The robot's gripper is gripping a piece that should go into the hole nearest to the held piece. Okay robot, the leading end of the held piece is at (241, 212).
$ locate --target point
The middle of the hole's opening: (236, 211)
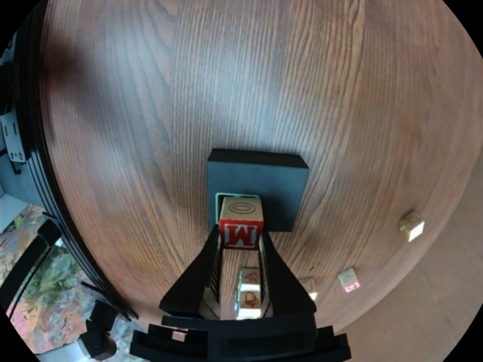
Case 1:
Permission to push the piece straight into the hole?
Not yet. Swing the piece's rear end 3° away from the viewer, pivoting on its leading end. Shift the piece 4.6 mm to the left. Then slide it straight in.
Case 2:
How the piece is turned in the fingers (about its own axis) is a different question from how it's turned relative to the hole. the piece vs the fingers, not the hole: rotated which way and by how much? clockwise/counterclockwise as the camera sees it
clockwise, 4°
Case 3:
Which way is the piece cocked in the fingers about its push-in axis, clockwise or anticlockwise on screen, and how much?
clockwise, 4°
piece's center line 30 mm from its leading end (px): (240, 236)
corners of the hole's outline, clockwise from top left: (217, 194), (257, 196), (253, 226), (217, 223)
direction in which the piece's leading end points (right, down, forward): [0.03, -0.44, 0.90]
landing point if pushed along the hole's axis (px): (241, 211)
